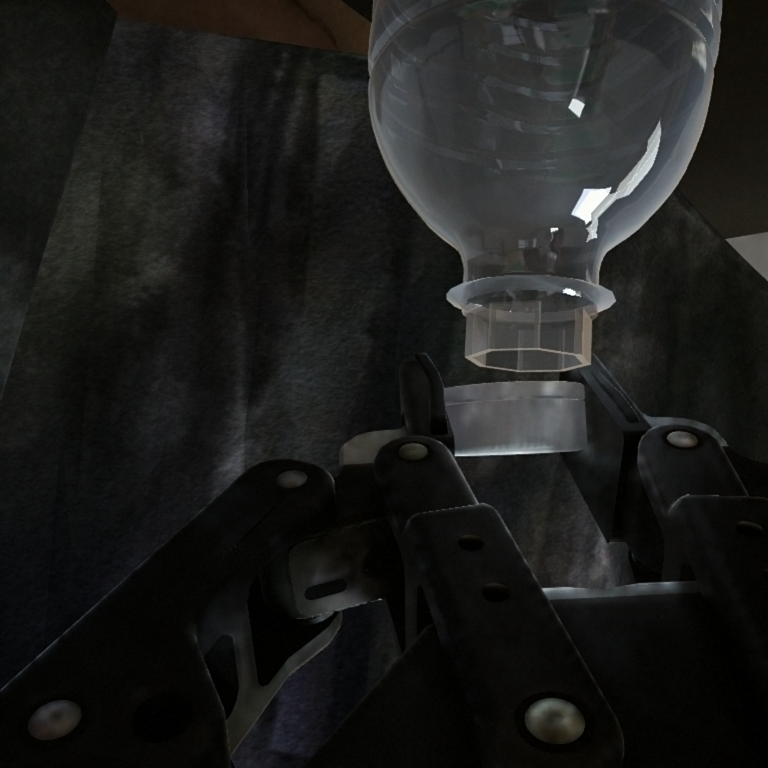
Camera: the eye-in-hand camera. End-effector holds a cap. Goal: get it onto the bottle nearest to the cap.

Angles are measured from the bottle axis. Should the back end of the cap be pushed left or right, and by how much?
Left, 5.1°

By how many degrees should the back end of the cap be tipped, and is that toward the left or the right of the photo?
5.1°, toward the left.

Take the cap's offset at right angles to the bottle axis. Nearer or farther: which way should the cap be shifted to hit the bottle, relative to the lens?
Nearer

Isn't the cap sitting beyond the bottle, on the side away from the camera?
Yes

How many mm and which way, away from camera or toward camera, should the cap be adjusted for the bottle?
3.1 mm toward the camera.

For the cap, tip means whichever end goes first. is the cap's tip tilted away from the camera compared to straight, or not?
no

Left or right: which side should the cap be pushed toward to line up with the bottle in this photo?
right
